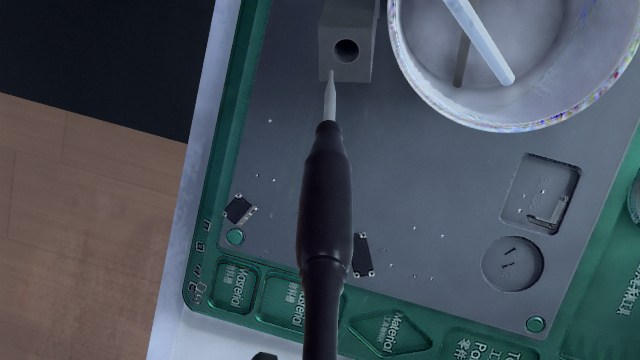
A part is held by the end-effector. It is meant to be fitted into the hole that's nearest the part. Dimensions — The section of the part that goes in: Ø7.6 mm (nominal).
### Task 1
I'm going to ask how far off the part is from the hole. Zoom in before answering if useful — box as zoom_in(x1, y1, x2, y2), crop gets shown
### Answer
zoom_in(290, 30, 390, 130)
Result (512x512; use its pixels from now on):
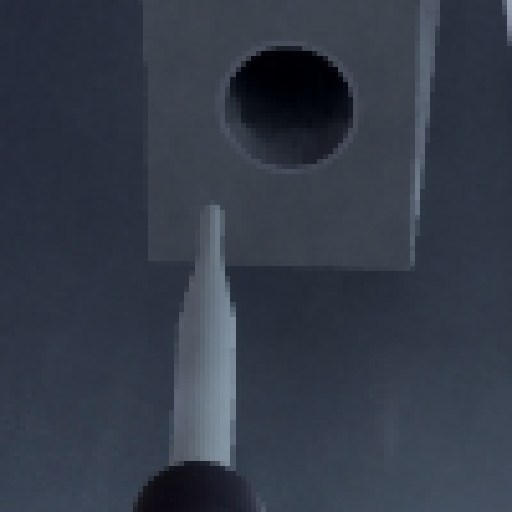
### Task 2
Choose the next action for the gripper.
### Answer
Tilt the part's rear end 5 deg left, pivoting on its leading end. Move the part 4 mm right and 2 mm towards the camera. Then slide it straight in.
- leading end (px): (211, 205)
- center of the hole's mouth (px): (288, 107)
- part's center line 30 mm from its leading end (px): (201, 465)
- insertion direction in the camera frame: [0.12, -0.60, 0.79]
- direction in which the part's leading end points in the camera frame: [0.03, -0.62, 0.78]
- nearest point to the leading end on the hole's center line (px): (273, 183)
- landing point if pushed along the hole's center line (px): (229, 129)
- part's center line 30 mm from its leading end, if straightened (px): (155, 452)
